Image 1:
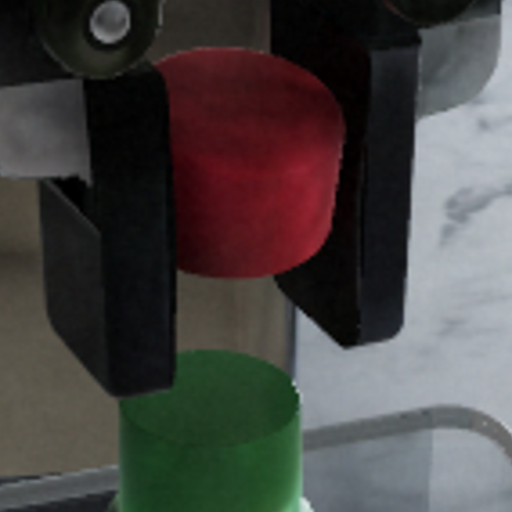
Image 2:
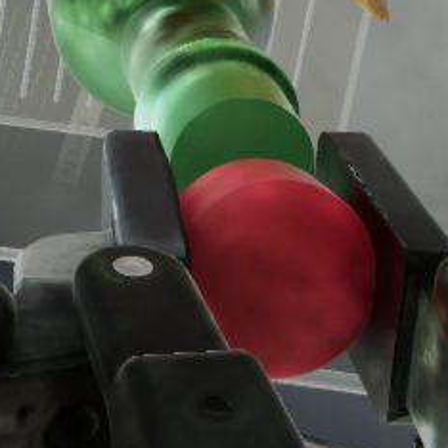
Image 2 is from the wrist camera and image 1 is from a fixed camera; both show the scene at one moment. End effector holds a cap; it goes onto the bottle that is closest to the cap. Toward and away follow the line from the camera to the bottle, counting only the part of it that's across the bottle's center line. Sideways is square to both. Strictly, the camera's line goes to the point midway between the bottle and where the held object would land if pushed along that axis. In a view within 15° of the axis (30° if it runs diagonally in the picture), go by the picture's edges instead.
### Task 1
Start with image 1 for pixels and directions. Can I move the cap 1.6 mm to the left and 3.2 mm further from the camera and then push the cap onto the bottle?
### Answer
No. That move goes the wrong way. Tilt the cap's back end 4° to the left and 9° further from the camera, pivoting on its leading end. Move the cap 1.6 mm to the left and 3.2 mm nearer to the camera. Then push it straight on.
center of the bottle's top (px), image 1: (209, 396)
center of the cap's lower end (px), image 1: (224, 211)
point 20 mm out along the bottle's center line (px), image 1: (209, 242)
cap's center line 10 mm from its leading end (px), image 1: (230, 137)
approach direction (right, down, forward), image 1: [-0.09, 0.79, 0.61]
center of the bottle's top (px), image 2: (241, 168)
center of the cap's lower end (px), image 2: (252, 250)
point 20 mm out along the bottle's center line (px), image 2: (272, 227)
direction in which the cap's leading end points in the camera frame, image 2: [-0.03, -0.10, 0.99]
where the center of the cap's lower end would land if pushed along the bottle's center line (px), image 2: (221, 182)
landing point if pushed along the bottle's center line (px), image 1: (223, 381)
